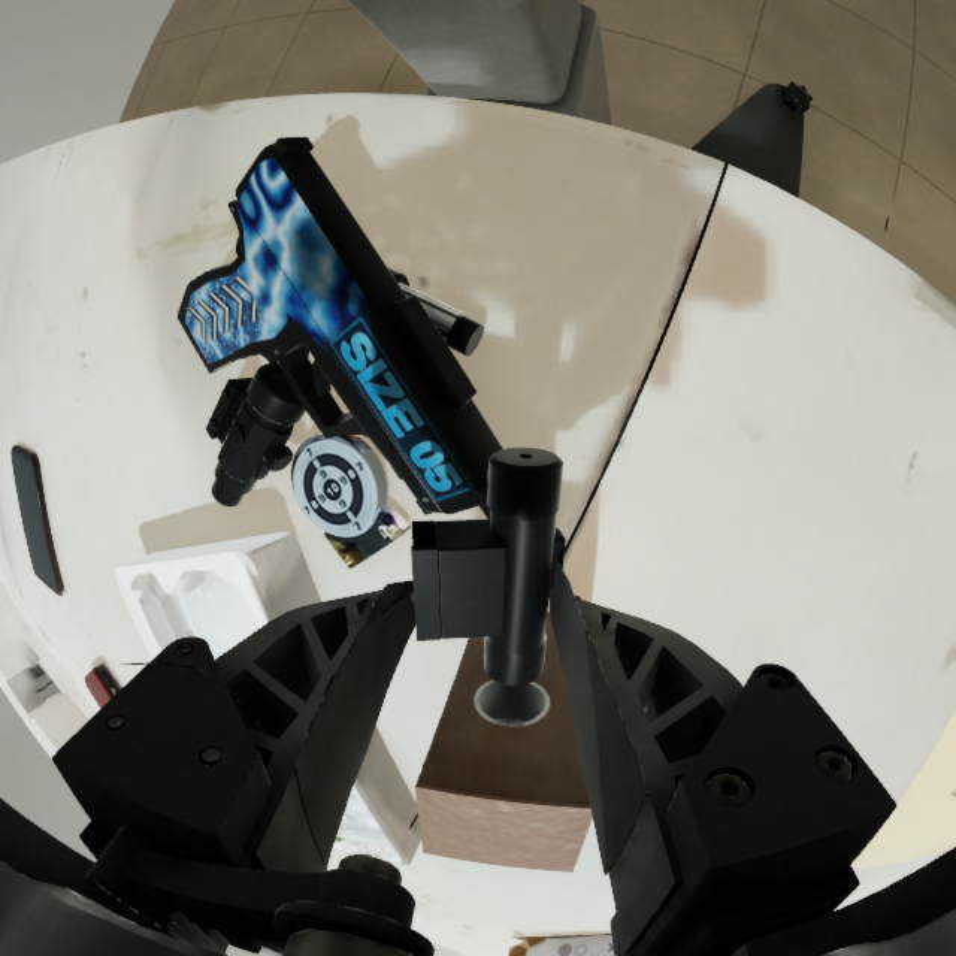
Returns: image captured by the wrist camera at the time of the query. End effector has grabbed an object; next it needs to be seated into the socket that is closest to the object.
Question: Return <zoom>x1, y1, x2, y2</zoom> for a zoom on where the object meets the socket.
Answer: <zoom>350, 480, 720, 850</zoom>
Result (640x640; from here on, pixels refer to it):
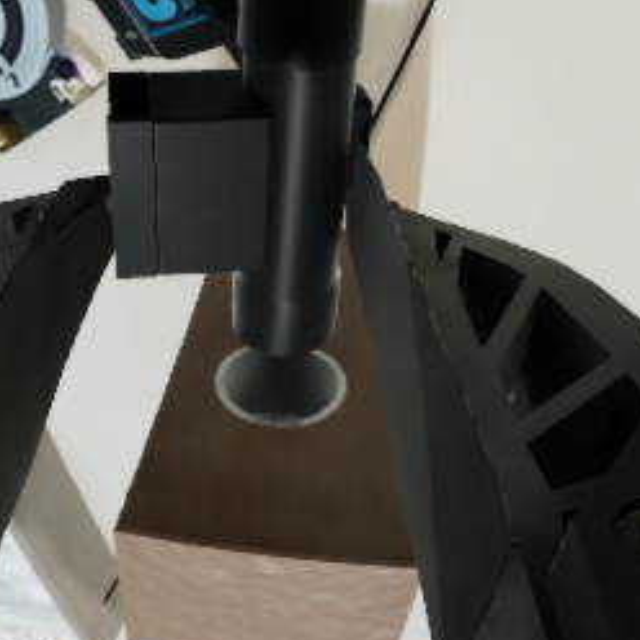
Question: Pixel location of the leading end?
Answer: (283, 325)
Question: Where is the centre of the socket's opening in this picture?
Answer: (280, 381)
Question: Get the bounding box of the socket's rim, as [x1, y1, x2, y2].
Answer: [223, 345, 337, 421]
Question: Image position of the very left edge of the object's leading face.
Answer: (232, 322)
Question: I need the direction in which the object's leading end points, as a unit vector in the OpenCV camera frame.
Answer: [-0.01, 0.94, 0.33]
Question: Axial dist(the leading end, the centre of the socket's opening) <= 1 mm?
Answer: no
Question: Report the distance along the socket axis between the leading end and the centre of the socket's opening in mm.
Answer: 17 mm
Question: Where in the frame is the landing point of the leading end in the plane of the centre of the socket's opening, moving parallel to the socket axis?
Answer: (277, 396)
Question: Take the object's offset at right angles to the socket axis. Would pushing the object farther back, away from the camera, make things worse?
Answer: No
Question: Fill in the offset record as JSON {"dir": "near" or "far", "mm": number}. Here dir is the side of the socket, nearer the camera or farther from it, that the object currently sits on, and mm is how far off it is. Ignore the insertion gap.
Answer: {"dir": "near", "mm": 4}
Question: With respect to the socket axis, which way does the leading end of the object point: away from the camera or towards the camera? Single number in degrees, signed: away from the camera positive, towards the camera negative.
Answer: 4
